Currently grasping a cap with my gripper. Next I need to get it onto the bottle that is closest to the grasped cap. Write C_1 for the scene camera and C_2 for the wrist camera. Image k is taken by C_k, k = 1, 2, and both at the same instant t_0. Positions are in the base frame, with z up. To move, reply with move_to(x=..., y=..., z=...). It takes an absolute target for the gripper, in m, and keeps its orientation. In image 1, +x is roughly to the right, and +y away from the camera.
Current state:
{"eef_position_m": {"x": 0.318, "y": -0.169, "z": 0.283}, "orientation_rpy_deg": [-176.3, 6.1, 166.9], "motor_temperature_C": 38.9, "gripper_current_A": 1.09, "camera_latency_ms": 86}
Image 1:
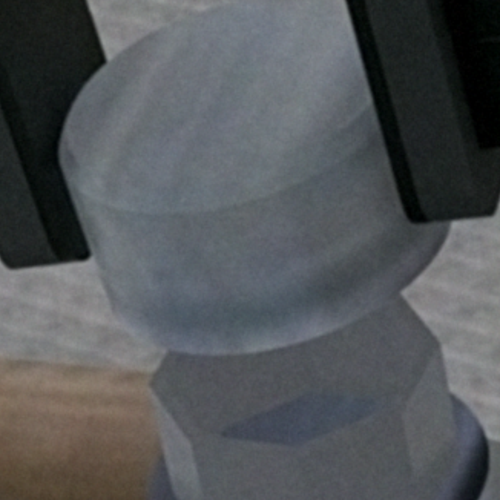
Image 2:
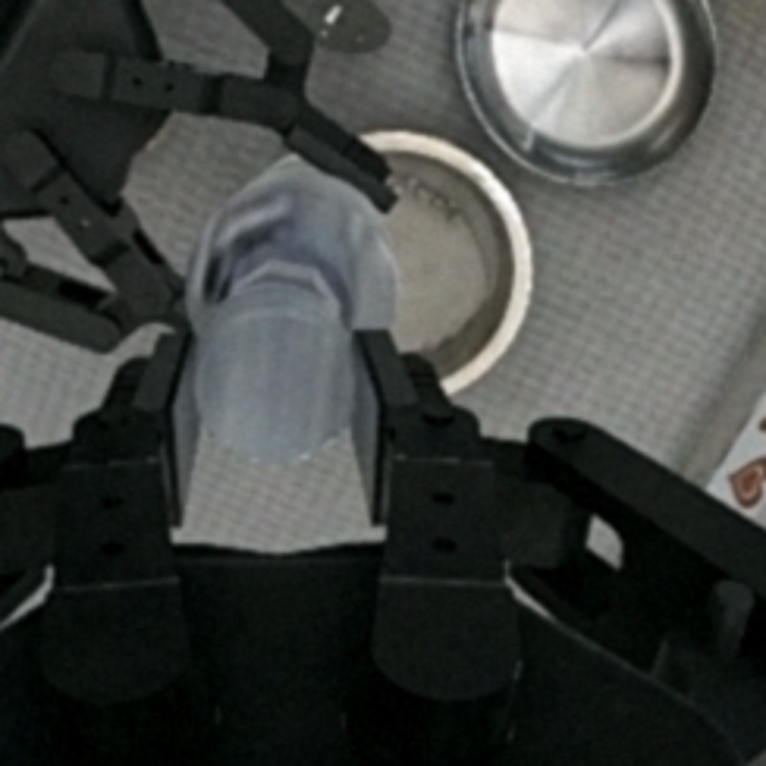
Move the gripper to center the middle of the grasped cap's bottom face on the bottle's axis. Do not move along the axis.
move_to(x=0.317, y=-0.172, z=0.283)
